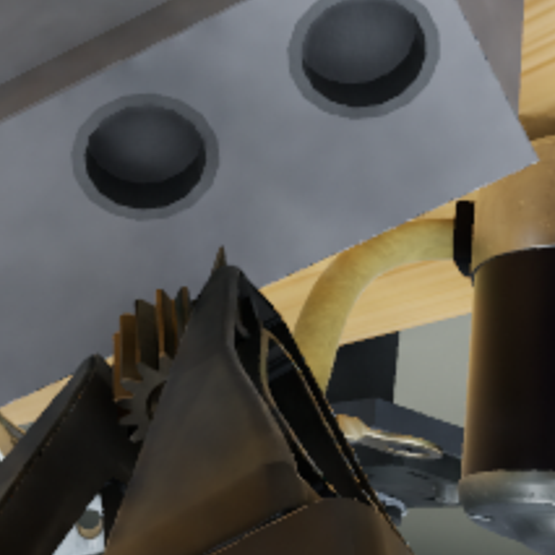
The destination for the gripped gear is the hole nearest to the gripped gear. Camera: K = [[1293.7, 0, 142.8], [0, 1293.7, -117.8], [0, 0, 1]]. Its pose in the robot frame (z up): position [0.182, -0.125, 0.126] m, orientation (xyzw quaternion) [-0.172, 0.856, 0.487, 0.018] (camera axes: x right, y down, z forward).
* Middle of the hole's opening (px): [145, 158]
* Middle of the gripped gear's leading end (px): [178, 337]
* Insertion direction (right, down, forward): [-0.02, -0.36, 0.93]
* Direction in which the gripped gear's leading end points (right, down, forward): [-0.03, -0.38, 0.93]
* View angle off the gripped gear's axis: 42°
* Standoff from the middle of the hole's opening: 36.5 mm
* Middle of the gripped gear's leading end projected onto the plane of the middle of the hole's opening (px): [168, 189]
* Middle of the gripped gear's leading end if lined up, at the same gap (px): [150, 301]

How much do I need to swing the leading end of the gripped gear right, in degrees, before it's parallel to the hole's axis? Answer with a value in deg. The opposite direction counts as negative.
0

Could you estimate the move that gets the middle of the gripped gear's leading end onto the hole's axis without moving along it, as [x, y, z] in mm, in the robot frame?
[5.9, -3.6, -2.9]

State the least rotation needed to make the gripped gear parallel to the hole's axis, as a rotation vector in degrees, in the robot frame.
[1, 1, 1]

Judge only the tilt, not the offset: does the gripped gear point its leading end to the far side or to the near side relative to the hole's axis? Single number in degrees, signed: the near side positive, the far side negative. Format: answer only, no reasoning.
1

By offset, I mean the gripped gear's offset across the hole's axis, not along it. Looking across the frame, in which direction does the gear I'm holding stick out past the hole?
To the right.

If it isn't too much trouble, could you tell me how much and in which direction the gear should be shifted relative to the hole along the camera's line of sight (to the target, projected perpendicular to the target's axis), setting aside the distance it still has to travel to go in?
6.5 mm toward the camera
